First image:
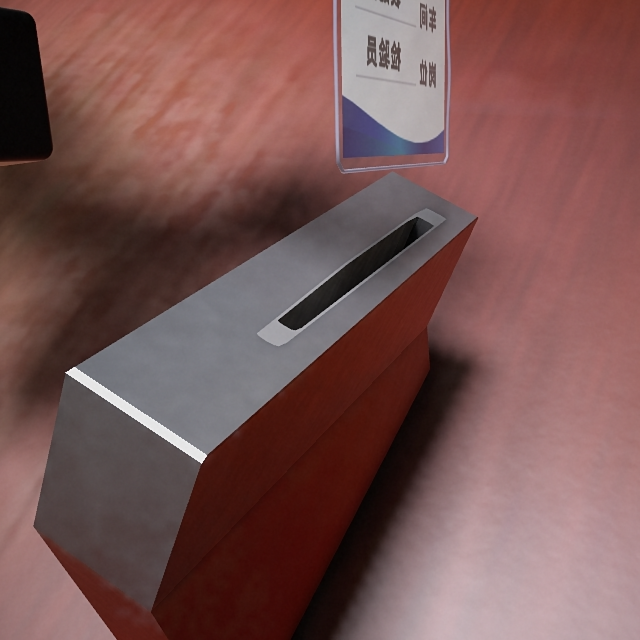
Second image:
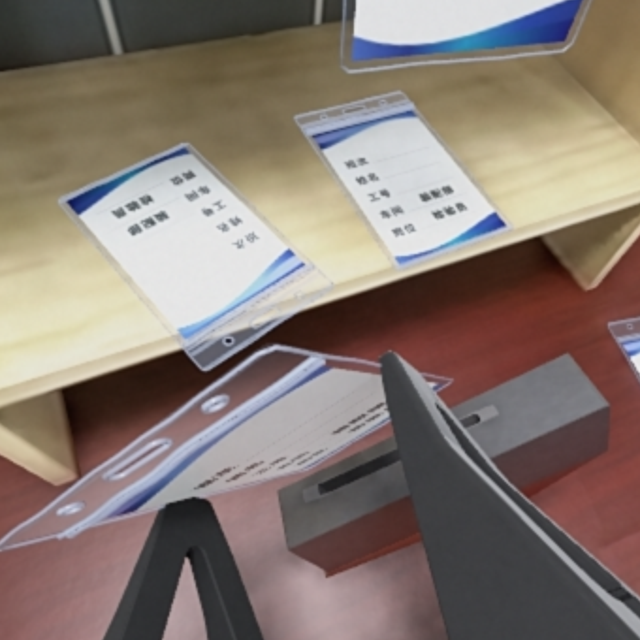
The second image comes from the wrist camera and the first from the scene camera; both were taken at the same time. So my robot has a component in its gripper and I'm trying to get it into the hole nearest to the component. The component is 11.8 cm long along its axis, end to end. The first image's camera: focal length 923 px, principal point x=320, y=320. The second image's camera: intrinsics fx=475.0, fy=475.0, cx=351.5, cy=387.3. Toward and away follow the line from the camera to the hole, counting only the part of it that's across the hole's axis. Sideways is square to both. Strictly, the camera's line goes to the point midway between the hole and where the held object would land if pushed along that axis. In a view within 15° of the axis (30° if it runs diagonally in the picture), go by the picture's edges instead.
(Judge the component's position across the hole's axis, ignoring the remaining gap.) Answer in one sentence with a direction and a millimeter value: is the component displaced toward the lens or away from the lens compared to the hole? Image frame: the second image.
It is displaced 1 mm toward the lens.
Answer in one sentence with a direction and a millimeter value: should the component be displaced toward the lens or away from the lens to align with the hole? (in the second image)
It should be displaced 1 mm away from the lens.
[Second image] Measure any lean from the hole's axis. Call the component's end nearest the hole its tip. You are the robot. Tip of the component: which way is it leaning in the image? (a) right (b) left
a
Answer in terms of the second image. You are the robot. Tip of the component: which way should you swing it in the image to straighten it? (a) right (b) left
b
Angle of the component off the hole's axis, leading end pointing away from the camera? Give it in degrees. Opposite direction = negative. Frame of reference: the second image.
24
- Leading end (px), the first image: x=400, y=168
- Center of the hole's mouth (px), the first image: x=364, y=265
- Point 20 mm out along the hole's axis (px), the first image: x=394, y=192
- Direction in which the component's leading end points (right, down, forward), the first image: [0.02, 0.98, 0.18]
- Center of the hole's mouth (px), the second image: x=396, y=455
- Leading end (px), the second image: x=376, y=428
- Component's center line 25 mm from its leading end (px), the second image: x=349, y=432
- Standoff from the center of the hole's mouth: 2.6 cm
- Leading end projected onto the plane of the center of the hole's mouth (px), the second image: x=397, y=456
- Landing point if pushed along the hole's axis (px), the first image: x=361, y=264
